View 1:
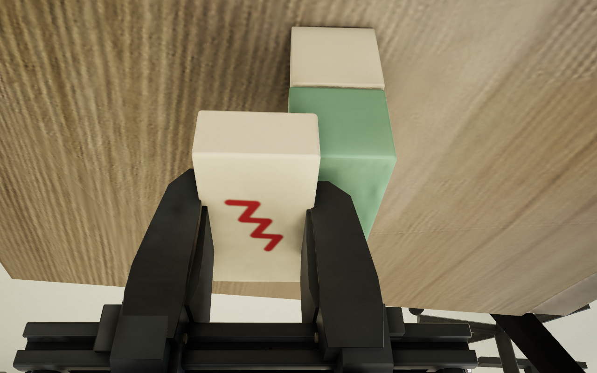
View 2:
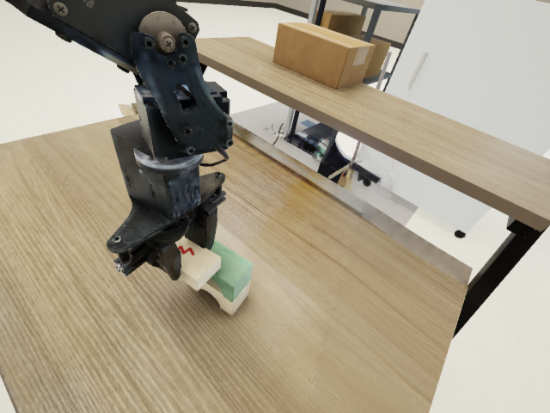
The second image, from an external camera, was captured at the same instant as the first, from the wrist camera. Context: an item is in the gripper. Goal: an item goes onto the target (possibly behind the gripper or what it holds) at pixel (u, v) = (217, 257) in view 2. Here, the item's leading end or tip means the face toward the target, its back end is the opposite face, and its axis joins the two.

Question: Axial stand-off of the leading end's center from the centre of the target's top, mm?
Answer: 2.5 mm
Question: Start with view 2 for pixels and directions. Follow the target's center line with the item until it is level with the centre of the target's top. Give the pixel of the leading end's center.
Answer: (184, 263)
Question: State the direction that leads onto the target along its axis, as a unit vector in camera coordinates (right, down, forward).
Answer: [-0.17, 0.73, 0.67]
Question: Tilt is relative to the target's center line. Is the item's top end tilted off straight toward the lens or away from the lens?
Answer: Away from the lens, 3 degrees.
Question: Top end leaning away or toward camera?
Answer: away
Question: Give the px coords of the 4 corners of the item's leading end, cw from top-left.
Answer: (147, 256), (172, 237), (221, 267), (197, 291)
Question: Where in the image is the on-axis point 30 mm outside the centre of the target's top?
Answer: (218, 236)
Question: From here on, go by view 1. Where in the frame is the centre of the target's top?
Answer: (331, 215)
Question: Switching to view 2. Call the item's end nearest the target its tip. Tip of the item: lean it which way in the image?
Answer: Left
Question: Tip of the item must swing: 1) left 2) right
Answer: 1
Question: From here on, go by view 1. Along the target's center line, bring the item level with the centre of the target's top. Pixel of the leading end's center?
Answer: (259, 181)
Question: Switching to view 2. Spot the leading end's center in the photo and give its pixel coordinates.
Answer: (184, 261)
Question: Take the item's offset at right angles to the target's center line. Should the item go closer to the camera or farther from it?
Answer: Farther
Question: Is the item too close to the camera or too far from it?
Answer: Too close
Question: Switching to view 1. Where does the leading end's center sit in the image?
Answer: (259, 188)
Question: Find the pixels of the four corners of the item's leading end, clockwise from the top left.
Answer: (197, 108), (319, 112), (302, 243), (216, 242)
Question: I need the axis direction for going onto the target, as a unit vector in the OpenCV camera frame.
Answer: [-0.02, -0.82, 0.58]
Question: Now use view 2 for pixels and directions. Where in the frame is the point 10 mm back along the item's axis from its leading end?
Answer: (183, 254)
